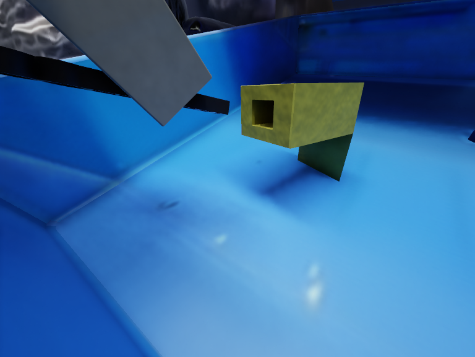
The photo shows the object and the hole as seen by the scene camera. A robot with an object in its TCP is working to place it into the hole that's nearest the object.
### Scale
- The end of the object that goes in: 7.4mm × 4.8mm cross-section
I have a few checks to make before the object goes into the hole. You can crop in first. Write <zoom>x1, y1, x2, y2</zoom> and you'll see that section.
<zoom>180, 40, 330, 190</zoom>
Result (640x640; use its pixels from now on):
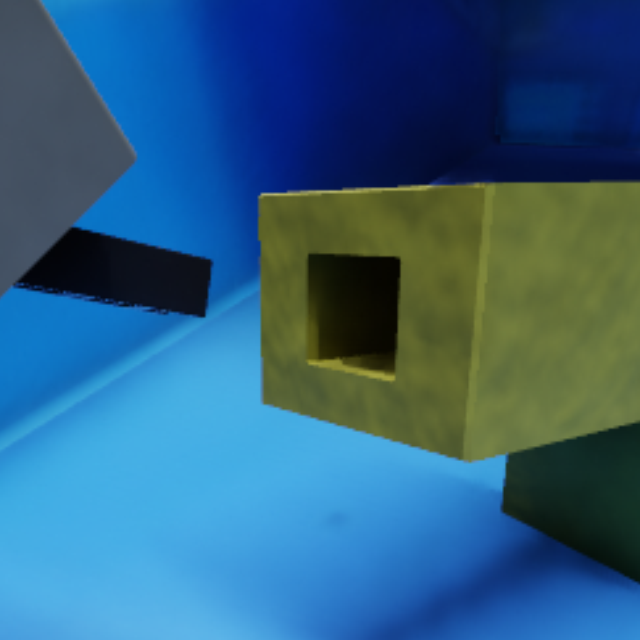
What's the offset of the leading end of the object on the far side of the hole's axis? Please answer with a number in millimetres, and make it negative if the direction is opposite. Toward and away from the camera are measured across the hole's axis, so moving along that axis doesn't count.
6.4
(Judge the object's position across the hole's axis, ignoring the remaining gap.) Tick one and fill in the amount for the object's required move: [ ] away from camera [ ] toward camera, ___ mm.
Toward camera, 6.4 mm
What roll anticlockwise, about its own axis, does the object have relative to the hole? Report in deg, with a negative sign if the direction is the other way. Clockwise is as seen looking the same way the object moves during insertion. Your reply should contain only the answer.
3
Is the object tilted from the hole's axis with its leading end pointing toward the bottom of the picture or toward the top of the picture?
down
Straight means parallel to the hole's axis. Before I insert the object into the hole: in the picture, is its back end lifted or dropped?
Lifted
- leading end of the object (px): x=186, y=288
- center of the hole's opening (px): x=349, y=315
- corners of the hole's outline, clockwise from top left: x=307, y=253, x=401, y=257, x=395, y=382, x=306, y=363
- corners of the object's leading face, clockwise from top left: x=169, y=260, x=212, y=259, x=205, y=318, x=163, y=315
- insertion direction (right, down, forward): [0.83, -0.25, 0.50]
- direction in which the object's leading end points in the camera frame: [0.81, -0.03, 0.59]
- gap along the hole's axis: 13.2 mm
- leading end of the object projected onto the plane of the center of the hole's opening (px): x=305, y=279
